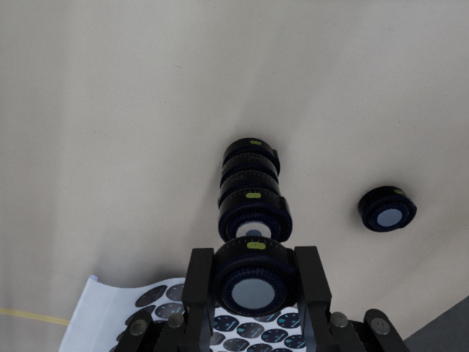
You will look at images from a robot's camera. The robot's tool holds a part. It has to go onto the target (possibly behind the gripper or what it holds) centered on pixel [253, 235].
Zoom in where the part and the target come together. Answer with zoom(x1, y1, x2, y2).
zoom(150, 170, 300, 320)
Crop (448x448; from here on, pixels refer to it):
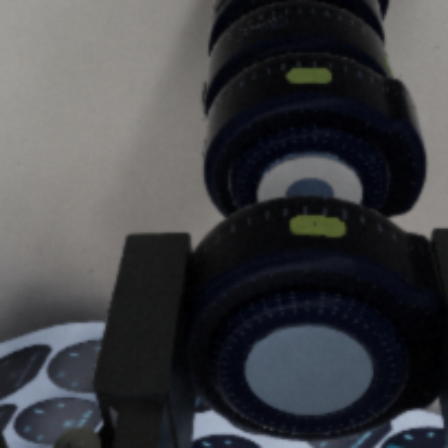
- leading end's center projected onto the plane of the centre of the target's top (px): [308, 191]
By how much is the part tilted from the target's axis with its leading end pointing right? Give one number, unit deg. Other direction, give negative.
0.8
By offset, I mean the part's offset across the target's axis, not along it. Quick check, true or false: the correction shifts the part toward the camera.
False
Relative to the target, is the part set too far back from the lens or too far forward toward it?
Too far forward toward the lens, 1 mm.
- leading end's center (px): [314, 289]
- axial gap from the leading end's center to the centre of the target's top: 16 mm
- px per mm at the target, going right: 7.4
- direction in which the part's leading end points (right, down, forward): [0.04, -0.47, 0.88]
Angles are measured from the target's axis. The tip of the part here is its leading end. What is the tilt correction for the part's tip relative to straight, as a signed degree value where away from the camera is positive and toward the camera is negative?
-7.5°
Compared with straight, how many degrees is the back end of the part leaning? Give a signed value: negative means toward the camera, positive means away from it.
-7.5°
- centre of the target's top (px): [309, 196]
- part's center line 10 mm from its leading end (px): [316, 356]
